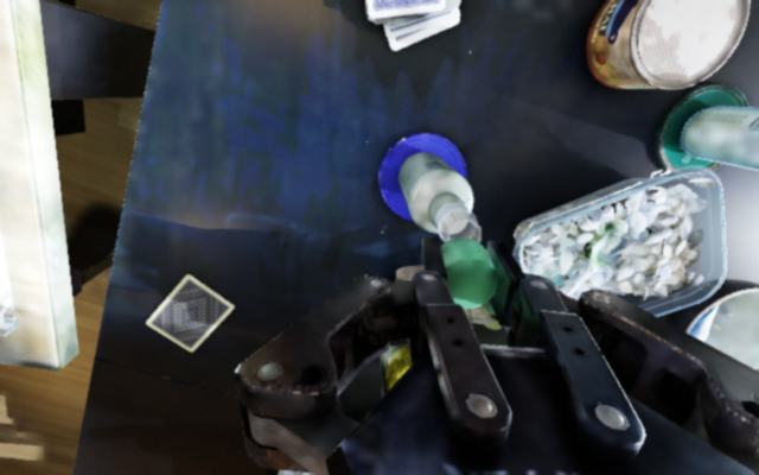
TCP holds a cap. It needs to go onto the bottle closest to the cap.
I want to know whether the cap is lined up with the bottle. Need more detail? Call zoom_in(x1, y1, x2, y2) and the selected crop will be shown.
zoom_in(390, 170, 510, 290)
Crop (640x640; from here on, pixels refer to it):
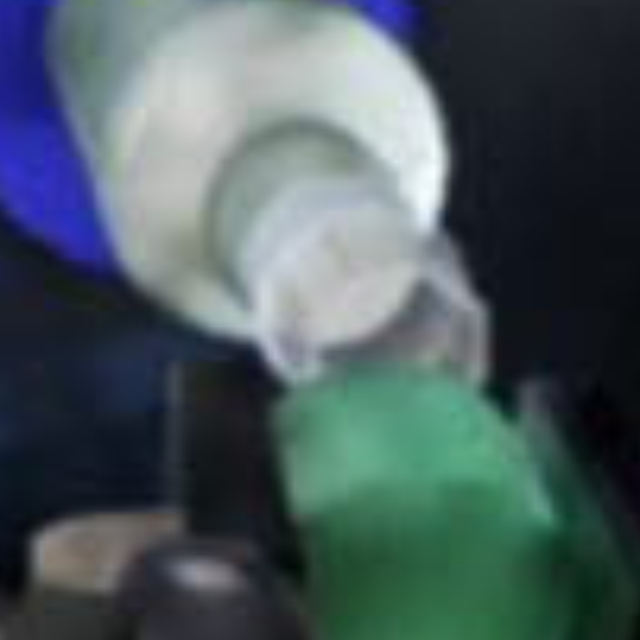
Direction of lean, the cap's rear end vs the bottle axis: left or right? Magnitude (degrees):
left, 5.7 degrees
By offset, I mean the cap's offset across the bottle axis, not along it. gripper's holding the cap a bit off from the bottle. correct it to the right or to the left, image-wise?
to the right
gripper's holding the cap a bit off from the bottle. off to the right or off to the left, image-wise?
to the left
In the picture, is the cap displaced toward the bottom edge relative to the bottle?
No
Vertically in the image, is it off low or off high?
High
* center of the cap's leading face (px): [376, 489]
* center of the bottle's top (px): [395, 354]
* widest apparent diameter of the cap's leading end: 290 px
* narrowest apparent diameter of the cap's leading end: 248 px
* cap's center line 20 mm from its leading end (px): [414, 609]
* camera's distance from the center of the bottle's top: 20.7 cm
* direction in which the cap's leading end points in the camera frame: [0.06, -0.41, 0.91]
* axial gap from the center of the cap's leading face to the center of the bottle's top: 36.1 mm
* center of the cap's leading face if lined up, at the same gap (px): [501, 506]
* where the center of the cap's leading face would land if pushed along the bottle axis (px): [290, 338]
